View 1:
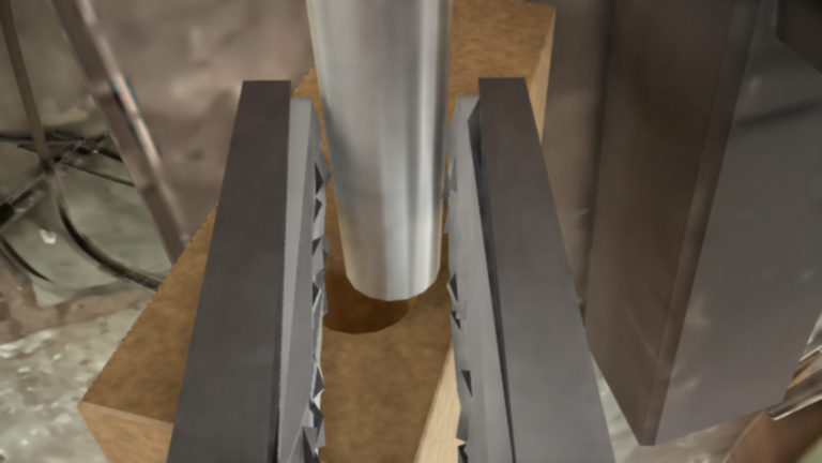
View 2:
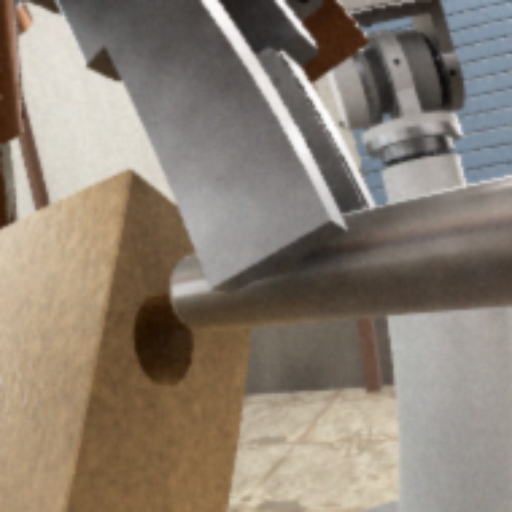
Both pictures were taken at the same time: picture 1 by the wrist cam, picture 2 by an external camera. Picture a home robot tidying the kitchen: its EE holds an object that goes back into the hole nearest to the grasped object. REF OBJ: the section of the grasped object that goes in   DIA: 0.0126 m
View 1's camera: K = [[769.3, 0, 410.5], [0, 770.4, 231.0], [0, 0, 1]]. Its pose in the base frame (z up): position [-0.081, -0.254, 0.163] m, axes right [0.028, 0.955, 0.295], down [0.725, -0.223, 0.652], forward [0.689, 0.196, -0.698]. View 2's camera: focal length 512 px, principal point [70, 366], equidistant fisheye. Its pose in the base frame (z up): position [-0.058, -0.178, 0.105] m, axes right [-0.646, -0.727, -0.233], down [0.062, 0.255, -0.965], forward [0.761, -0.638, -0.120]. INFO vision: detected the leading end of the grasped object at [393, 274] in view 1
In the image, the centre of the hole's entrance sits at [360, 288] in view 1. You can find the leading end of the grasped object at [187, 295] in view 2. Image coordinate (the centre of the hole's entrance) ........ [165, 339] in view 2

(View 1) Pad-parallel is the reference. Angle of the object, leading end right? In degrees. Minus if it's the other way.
2
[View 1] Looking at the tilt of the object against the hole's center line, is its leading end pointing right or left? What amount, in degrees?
1° left
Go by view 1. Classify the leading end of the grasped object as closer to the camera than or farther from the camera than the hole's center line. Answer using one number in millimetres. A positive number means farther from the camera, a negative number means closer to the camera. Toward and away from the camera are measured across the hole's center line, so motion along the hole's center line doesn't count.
-6
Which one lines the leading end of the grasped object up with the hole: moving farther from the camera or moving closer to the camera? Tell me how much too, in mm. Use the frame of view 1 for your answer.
6 mm farther
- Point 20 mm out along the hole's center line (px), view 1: [348, 170]
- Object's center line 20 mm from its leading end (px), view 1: [386, 138]
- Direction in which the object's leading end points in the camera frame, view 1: [0.02, 0.73, 0.69]
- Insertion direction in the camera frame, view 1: [0.03, 0.72, 0.69]
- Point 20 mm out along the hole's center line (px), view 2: [276, 326]
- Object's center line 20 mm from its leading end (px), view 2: [313, 273]
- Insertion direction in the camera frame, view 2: [-0.65, 0.06, 0.76]
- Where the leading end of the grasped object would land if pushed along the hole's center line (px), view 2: [145, 304]
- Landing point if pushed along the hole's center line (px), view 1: [395, 318]
